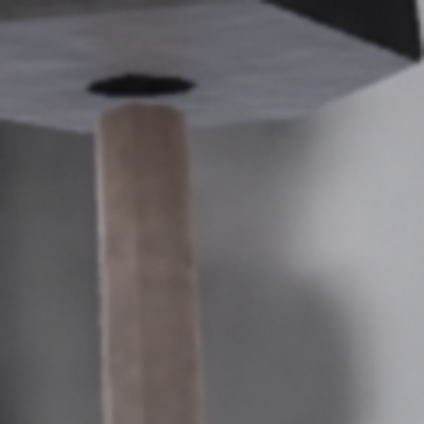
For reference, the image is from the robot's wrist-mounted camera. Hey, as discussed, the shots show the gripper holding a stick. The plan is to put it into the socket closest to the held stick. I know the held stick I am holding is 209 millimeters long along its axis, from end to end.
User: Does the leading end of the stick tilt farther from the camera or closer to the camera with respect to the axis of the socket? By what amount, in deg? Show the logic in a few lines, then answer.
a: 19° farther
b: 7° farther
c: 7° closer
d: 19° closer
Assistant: If it were straight, the stick would be seen about 79° from end-on
It's seen about 72° from end-on
Its rear end leans 79 - 72 = 7° closer to the camera, so its leading end points farther from the camera
Final answer: b
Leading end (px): (139, 116)
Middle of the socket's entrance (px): (141, 87)
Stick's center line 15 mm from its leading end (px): (146, 308)
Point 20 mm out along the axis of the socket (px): (147, 345)
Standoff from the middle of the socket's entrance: 2.2 mm
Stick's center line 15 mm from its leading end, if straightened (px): (143, 309)
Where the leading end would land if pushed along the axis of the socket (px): (139, 88)
